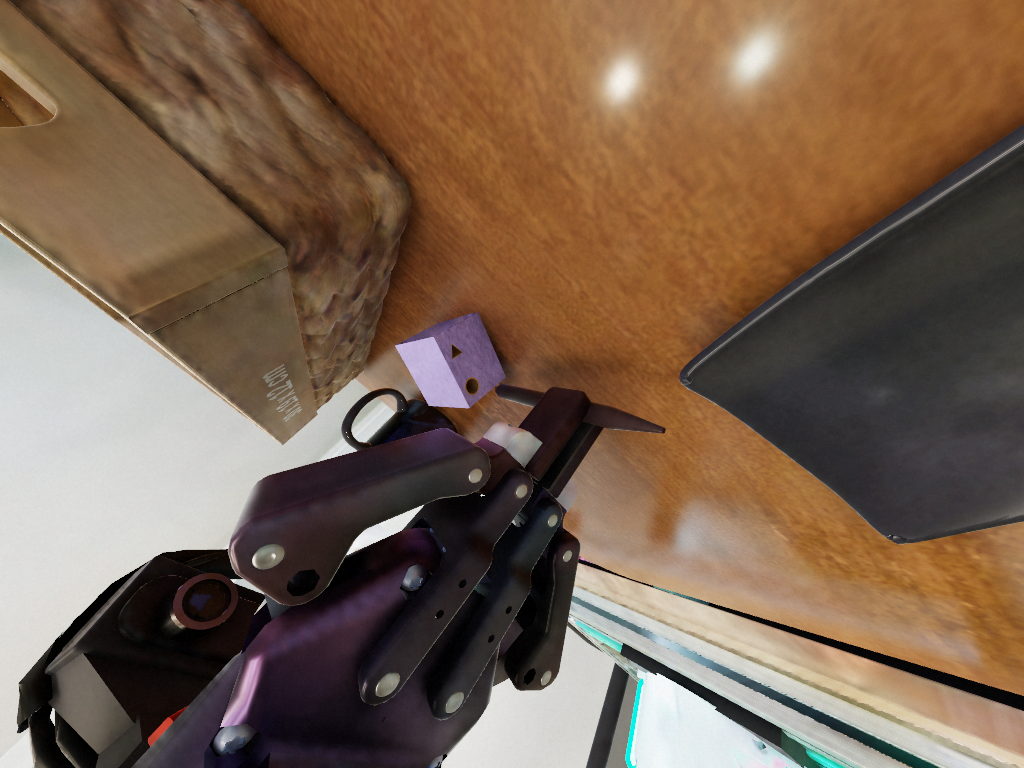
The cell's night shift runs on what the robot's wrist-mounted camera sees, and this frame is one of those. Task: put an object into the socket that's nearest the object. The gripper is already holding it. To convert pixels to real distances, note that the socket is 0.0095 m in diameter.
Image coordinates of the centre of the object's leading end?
[498, 390]
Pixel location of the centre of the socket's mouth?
[472, 386]
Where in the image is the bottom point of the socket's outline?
[472, 393]
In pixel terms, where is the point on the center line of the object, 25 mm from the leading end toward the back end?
[523, 395]
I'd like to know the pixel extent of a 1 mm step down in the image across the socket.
1.6
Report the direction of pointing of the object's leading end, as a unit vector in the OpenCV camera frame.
[-0.55, -0.11, 0.83]
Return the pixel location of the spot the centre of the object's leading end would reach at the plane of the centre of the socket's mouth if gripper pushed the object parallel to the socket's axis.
[480, 390]
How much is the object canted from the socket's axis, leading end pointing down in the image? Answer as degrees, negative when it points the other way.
-7
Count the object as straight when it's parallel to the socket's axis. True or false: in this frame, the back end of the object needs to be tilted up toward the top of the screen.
True
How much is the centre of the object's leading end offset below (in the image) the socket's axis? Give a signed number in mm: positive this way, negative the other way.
2.5
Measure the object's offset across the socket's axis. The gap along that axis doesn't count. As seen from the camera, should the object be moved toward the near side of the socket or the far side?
near
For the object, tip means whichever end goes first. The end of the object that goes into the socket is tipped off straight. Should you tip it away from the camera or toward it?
toward
